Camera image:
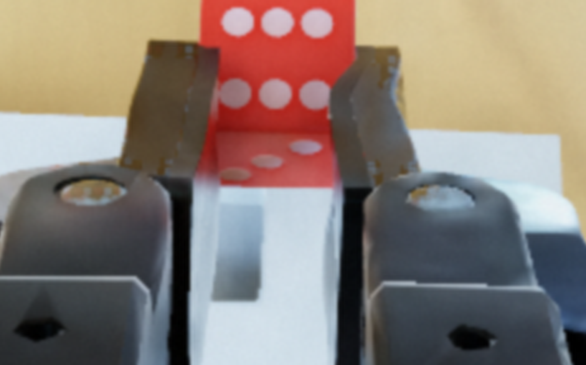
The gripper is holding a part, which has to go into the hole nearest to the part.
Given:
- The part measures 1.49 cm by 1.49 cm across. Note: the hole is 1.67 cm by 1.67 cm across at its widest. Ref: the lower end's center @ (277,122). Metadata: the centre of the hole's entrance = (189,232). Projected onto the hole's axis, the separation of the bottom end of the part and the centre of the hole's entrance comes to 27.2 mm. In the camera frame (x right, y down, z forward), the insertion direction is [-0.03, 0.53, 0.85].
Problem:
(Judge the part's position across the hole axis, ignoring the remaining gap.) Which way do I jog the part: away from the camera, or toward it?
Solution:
away
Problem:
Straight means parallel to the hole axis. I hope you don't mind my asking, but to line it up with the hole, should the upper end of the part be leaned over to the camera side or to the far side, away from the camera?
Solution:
Far side
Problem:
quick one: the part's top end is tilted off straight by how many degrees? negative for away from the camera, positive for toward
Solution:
+5°
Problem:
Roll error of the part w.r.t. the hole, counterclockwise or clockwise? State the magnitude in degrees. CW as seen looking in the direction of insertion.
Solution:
1° counterclockwise
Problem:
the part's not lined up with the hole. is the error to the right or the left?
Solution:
to the right
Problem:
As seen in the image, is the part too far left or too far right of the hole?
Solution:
Too far right
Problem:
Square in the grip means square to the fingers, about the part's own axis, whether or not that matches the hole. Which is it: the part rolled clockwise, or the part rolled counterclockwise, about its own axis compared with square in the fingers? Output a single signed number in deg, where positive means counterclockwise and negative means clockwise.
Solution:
0
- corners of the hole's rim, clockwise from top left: (121,164), (266,169), (259,302), (108,297)
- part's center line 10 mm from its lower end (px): (276,79)
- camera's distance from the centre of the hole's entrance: 22.2 cm
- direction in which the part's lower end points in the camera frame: [-0.02, 0.45, 0.89]
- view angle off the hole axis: 26°
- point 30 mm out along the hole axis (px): (178,98)
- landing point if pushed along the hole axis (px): (276,240)
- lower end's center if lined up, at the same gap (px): (180,112)
